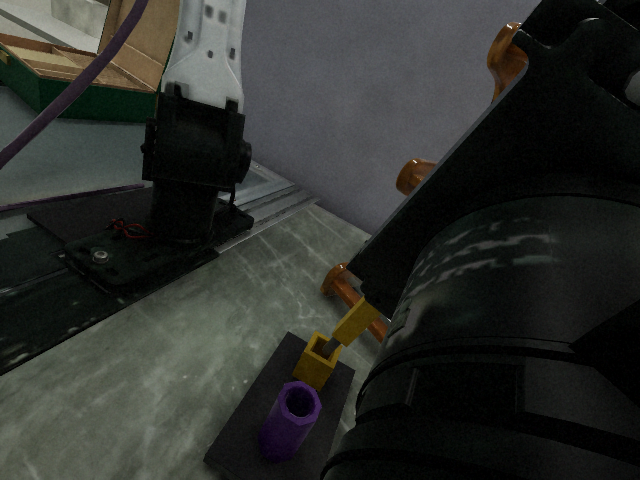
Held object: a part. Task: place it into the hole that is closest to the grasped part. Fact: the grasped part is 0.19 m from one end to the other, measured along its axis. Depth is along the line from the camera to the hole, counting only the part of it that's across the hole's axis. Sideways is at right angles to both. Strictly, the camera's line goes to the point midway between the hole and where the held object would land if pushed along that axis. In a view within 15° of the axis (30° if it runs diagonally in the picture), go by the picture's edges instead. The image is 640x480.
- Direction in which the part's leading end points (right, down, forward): [-0.54, 0.71, 0.45]
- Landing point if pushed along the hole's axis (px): (324, 354)
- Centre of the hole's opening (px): (324, 348)
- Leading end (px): (325, 352)
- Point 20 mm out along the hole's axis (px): (333, 331)

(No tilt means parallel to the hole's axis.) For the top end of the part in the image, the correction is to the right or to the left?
left

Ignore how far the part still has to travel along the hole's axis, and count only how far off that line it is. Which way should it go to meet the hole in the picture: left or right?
Left
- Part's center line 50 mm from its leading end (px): (363, 312)

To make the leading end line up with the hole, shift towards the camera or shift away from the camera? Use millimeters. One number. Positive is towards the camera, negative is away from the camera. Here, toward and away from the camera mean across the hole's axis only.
-4.8

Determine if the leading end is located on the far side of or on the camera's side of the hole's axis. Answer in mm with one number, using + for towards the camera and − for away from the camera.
4.8
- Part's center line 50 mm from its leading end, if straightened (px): (351, 306)
